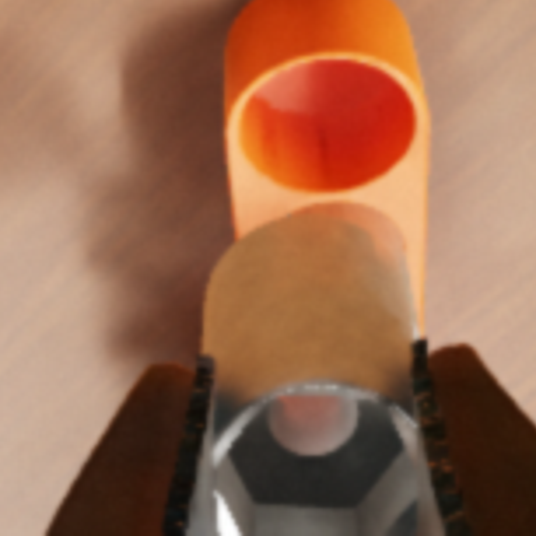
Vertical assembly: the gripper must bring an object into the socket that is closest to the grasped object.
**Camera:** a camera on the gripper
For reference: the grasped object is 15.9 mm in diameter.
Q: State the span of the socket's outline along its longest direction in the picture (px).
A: 176
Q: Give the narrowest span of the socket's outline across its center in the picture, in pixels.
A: 130
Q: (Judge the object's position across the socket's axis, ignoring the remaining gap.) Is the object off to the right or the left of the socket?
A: It's off to the left.
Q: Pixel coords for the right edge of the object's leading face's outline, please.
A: (406, 292)
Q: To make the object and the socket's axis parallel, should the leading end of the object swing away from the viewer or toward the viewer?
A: Toward
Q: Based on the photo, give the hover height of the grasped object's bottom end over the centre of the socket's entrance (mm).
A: 19.3
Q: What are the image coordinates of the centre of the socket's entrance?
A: (327, 128)
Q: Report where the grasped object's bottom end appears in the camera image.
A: (306, 303)
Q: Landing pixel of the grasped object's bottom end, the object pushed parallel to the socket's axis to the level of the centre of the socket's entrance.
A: (292, 129)
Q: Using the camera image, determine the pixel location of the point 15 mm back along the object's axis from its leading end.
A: (315, 429)
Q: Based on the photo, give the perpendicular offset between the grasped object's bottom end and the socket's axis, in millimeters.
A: 3.2
